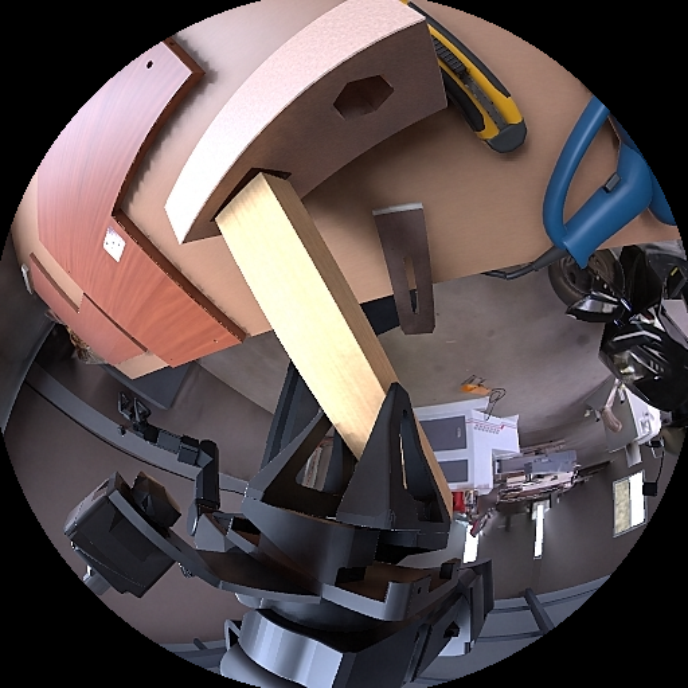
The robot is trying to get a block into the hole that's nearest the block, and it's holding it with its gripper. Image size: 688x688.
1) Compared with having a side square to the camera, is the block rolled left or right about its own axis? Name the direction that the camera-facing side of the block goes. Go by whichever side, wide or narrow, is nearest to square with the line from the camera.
left
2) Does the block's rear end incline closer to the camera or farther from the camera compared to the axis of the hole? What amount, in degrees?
closer, 1 degree
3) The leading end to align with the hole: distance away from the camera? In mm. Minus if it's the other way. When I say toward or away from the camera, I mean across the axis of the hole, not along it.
-2
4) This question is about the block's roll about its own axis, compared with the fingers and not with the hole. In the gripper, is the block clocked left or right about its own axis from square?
right
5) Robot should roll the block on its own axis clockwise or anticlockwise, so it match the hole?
anticlockwise
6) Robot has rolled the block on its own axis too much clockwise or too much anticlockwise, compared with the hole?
clockwise
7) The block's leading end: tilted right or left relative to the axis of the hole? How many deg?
0 degrees
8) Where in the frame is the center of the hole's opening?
[249, 195]
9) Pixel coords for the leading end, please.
[251, 198]
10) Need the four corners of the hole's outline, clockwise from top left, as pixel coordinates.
[251, 167], [293, 173], [248, 217], [209, 222]
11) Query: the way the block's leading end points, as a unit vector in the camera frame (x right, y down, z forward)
[-0.48, -0.85, -0.20]
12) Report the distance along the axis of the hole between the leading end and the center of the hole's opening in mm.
1 mm
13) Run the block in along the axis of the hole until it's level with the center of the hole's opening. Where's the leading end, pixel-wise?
[250, 197]
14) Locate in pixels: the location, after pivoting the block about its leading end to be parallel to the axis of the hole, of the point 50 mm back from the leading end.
[291, 271]
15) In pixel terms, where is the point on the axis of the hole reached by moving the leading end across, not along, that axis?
[250, 196]
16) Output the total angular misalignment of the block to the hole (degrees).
1 degree
